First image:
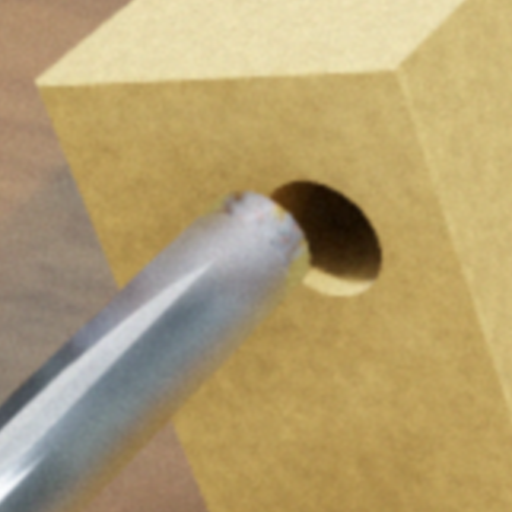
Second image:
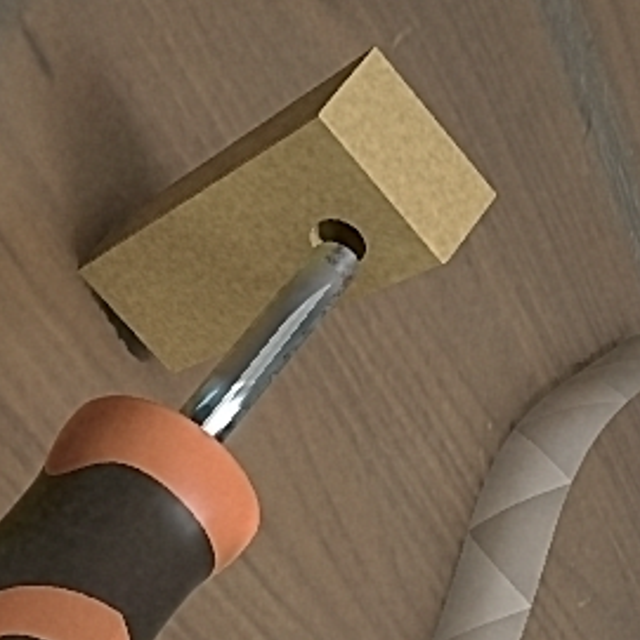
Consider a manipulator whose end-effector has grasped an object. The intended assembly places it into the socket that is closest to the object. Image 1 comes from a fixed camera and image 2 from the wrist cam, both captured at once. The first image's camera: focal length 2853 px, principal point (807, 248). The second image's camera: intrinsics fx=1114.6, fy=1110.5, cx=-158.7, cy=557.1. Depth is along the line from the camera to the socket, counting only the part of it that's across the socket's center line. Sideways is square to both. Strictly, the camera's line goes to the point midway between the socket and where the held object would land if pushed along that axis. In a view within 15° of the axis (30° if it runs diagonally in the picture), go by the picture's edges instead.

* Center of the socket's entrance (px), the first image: (322, 239)
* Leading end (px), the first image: (259, 240)
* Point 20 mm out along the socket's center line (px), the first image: (174, 391)
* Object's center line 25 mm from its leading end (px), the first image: (54, 445)
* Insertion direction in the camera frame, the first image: [0.37, -0.52, 0.77]
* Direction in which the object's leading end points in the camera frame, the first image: [0.37, -0.52, 0.77]
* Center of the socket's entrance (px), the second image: (337, 242)
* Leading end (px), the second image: (335, 261)
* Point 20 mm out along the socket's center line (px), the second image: (276, 320)
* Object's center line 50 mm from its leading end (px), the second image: (164, 471)
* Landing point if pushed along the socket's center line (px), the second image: (356, 235)
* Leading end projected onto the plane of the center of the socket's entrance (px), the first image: (307, 191)

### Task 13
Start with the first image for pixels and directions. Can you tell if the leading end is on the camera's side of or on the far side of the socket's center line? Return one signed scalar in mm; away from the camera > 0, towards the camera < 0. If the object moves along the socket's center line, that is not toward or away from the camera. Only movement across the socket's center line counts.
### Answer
-2

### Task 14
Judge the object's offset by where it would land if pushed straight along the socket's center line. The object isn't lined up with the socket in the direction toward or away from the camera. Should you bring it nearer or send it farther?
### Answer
Farther

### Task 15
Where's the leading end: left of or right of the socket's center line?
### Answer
Left

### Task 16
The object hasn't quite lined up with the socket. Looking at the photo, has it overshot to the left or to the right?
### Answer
It has overshot to the left.
